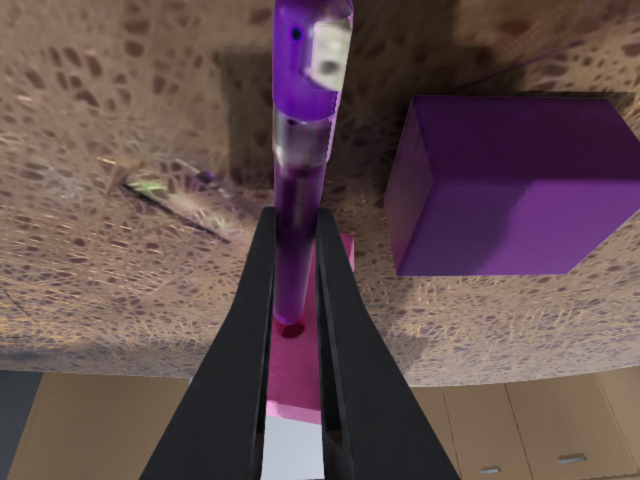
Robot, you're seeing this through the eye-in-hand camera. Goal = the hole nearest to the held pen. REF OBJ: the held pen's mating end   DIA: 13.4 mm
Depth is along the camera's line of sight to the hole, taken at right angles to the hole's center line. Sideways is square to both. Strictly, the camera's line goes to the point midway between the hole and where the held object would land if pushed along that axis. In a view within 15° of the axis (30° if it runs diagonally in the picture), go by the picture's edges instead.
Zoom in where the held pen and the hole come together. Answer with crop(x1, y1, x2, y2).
crop(220, 280, 320, 380)
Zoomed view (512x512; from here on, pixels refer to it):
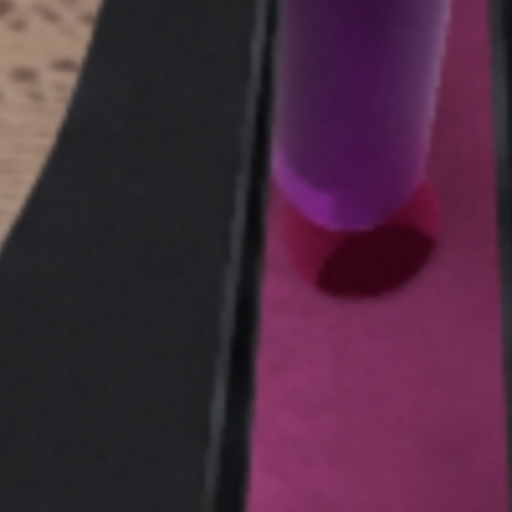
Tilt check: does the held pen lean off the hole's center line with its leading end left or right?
Left
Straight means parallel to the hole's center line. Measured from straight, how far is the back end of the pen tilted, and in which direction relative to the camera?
4°, toward the camera
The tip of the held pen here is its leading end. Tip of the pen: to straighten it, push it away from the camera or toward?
Toward
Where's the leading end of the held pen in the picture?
(347, 171)
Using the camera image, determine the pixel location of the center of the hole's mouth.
(361, 221)
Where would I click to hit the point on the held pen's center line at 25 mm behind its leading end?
(358, 40)
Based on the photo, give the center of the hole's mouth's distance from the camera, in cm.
19.2 cm
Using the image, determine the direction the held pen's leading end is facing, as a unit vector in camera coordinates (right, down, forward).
[-0.10, 0.56, 0.82]
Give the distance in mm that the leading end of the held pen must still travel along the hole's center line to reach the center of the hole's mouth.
11 mm
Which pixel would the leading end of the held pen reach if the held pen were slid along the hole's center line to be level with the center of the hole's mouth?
(365, 222)
